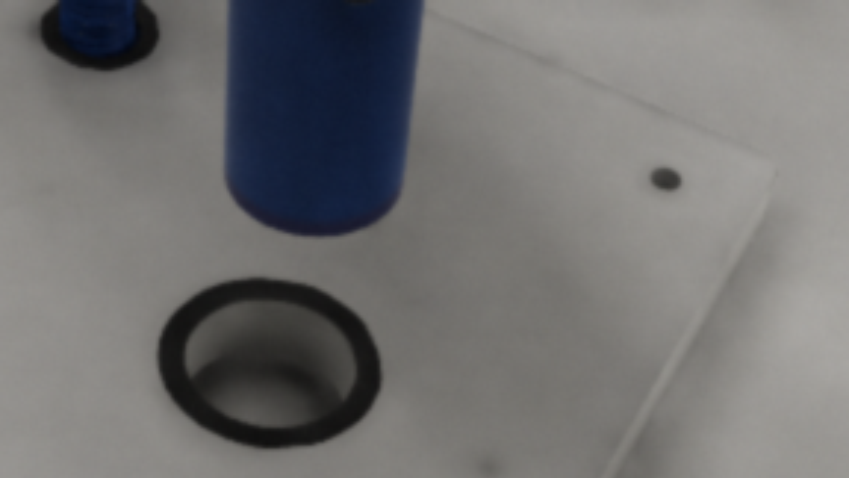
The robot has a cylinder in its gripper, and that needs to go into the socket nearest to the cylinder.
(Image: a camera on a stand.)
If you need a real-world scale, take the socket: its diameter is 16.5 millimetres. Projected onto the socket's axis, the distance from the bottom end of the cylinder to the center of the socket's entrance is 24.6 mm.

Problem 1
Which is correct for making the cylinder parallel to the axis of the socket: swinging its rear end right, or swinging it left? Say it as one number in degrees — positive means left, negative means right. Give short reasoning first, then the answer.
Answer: Bottom at (313, 175)
10 mm back along its center line: (319, 90)
If it were straight, that would be at (326, 90)
The difference has a component of 7.4 px left
At about 11.8 px/mm, that's 7.4 / 11.8 = 0.6 mm
Its rear end leans asin(0.6 / 10) = 3° that way, so its bottom points right
Answer: -3
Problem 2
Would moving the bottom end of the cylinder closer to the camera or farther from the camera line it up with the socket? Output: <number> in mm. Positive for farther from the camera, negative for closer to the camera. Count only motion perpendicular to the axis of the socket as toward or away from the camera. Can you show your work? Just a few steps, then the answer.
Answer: Bottom at (313, 175), socket at (271, 360)
Gap along the axis ≈ 24.6 mm
Pushed straight in, it lands at (286, 358)
Its miss has a component of 4.1 px farther from the camera
Scale that way ≈ 7.77 px/mm
Offset = 4.1 / 7.77 = 0.5 mm
Answer: -0.5
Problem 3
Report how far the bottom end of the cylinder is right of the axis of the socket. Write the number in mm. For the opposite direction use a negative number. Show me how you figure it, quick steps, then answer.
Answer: Bottom at (313, 175), socket at (271, 360)
Gap along the axis ≈ 24.6 mm
Pushed straight in, it lands at (286, 358)
Its miss has a component of 15.0 px right
Scale that way ≈ 10.33 px/mm
Offset = 15.0 / 10.33 = 1.5 mm
Answer: +1.5
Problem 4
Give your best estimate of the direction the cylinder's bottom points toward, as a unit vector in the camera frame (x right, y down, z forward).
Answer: [-0.05, 0.60, 0.80]
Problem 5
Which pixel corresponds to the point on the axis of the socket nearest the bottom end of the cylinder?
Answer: (296, 177)
